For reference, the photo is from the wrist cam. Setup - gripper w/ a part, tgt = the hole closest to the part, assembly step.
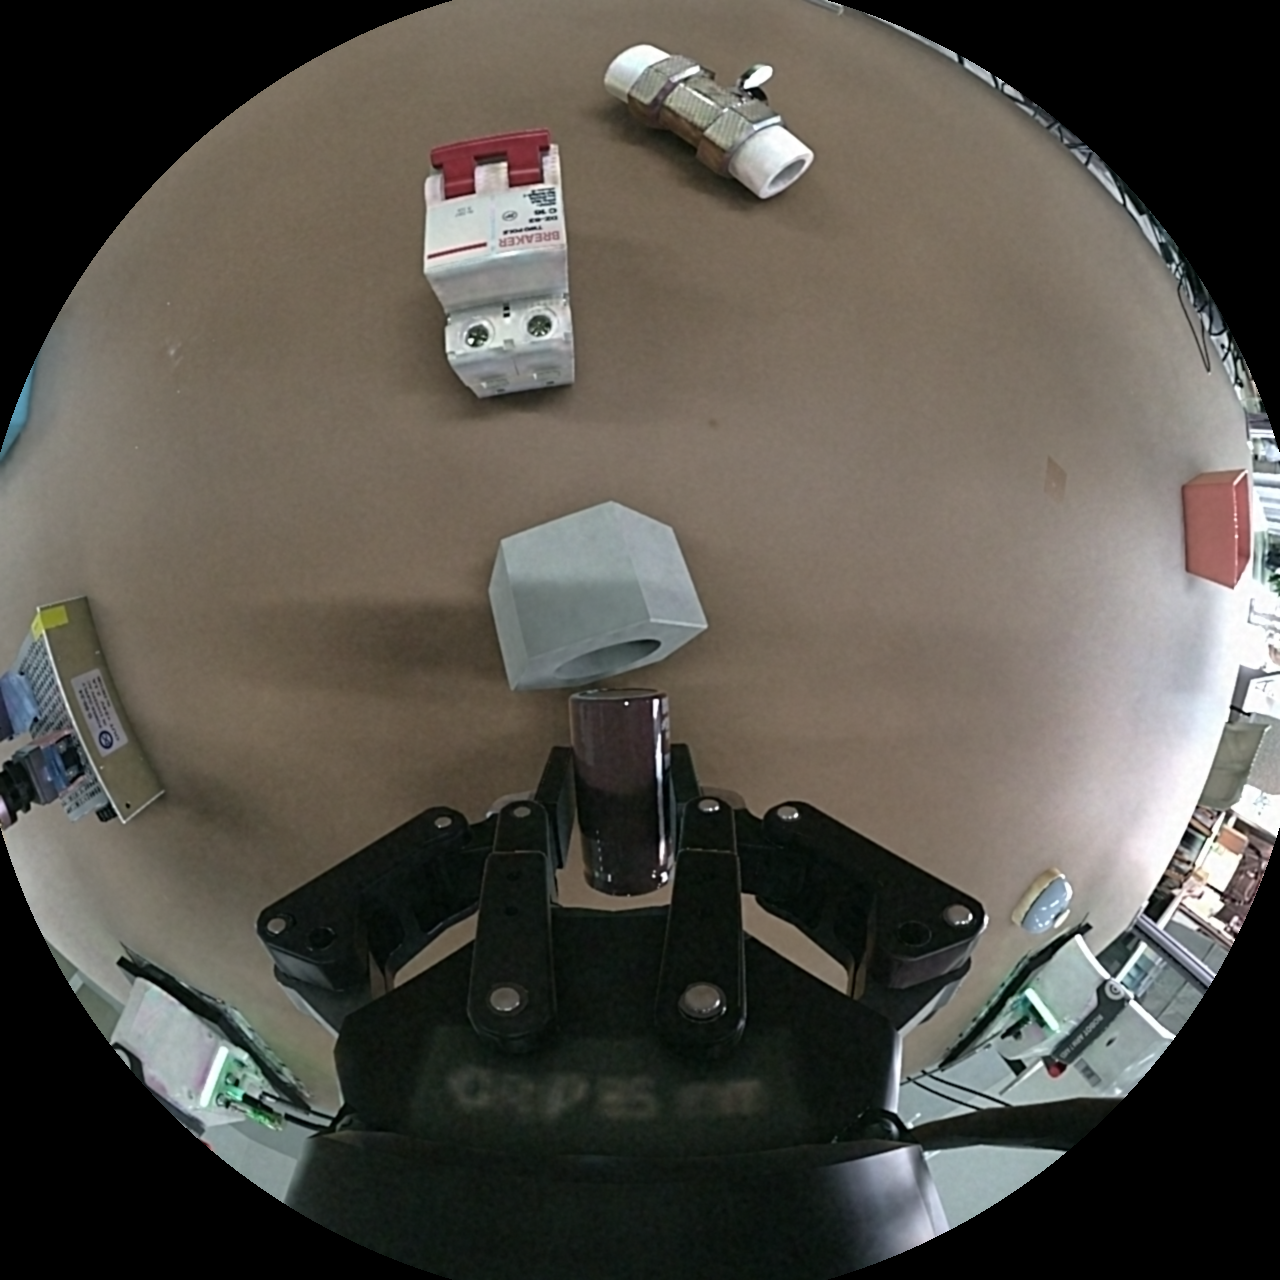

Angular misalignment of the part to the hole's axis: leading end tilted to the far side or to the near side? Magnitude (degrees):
near side, 14.4°
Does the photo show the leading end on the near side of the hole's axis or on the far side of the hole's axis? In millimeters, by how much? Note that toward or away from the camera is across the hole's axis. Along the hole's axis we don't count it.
far side, 12.5 mm
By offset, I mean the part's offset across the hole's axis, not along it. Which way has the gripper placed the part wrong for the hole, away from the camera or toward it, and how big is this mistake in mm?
Away from the camera, 12.5 mm.
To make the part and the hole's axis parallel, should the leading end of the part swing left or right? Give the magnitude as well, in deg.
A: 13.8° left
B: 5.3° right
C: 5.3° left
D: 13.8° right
A
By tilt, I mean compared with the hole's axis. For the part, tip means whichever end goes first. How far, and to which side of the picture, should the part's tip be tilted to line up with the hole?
13.8° to the left
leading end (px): (618,692)
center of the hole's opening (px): (607,660)
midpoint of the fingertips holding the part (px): (624,775)
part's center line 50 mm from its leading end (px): (627,847)
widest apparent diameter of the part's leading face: 99 px
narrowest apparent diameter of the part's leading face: 11 px
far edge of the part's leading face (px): (619,687)
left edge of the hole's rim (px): (553,676)
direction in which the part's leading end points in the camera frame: [-0.05, -1.00, 0.00]
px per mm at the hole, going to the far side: 0.8
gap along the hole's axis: 7.7 mm
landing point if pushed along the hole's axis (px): (610,668)
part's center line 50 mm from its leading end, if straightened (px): (668,853)
